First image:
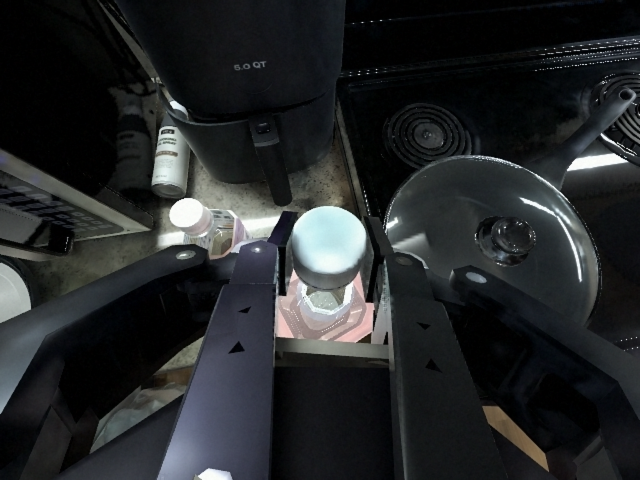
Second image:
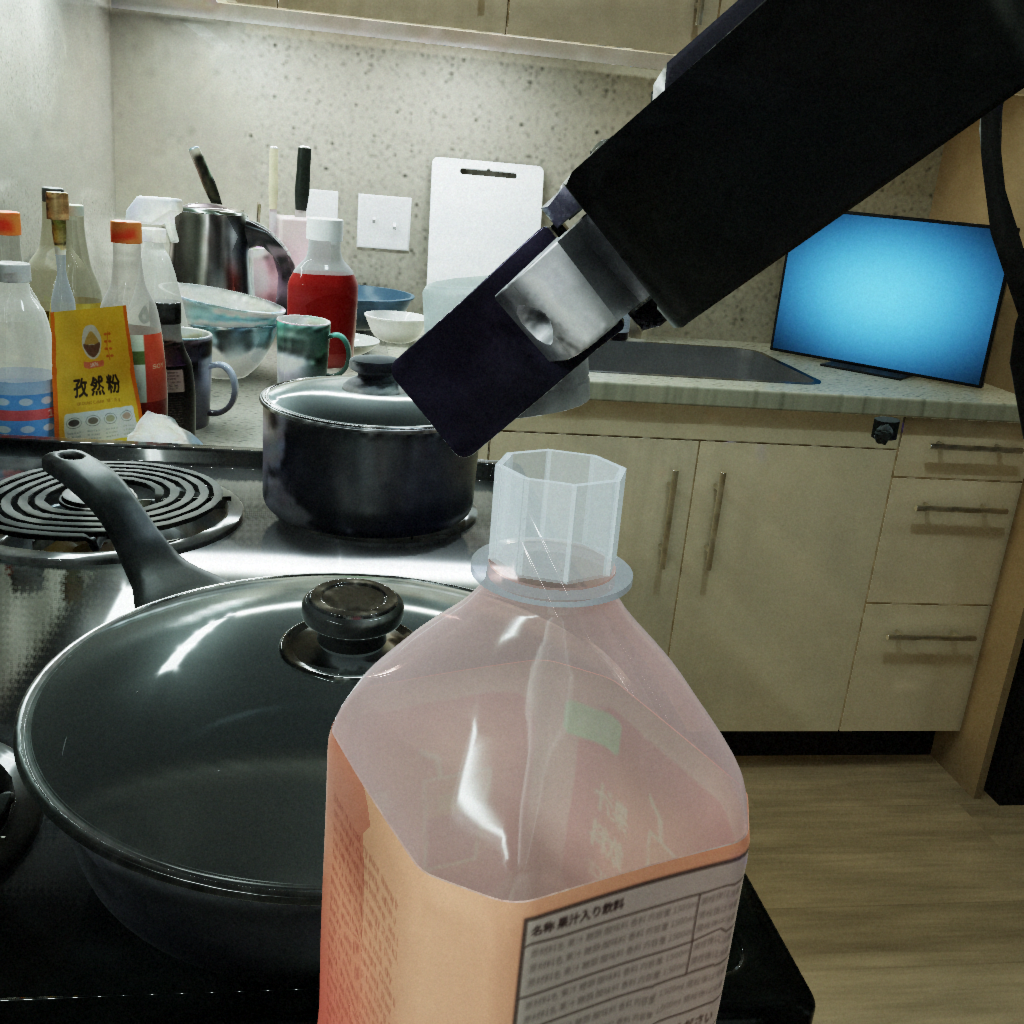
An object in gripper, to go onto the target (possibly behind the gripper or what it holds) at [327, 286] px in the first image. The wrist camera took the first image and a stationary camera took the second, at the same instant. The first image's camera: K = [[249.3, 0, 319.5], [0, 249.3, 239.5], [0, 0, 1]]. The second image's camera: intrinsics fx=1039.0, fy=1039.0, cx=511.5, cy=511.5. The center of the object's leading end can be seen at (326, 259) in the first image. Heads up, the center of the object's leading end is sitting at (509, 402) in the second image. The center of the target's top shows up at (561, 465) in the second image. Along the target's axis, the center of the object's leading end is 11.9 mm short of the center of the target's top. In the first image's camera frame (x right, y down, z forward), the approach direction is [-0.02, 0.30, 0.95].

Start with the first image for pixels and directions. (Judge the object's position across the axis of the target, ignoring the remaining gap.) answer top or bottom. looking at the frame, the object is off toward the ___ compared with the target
top
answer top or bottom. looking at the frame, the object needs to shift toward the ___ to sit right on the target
bottom
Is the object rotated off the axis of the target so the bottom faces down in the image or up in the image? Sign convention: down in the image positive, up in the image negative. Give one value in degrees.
+7.4
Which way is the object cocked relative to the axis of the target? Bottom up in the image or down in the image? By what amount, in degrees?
down, 7.4°
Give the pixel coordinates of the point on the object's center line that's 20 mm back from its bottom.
(329, 241)
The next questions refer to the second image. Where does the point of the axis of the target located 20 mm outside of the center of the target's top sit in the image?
(571, 365)
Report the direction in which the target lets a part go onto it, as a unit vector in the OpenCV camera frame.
[-0.09, 0.95, 0.31]
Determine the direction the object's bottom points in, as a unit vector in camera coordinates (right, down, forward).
[0.04, 0.95, 0.31]
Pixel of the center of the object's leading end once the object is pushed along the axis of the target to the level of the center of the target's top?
(504, 461)
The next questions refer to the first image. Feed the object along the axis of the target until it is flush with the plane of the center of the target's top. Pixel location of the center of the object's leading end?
(325, 264)
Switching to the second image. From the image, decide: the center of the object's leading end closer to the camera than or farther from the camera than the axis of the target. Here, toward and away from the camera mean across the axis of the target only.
closer
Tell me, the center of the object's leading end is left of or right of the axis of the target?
left
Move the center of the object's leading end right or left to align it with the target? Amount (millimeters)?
right, 11 mm
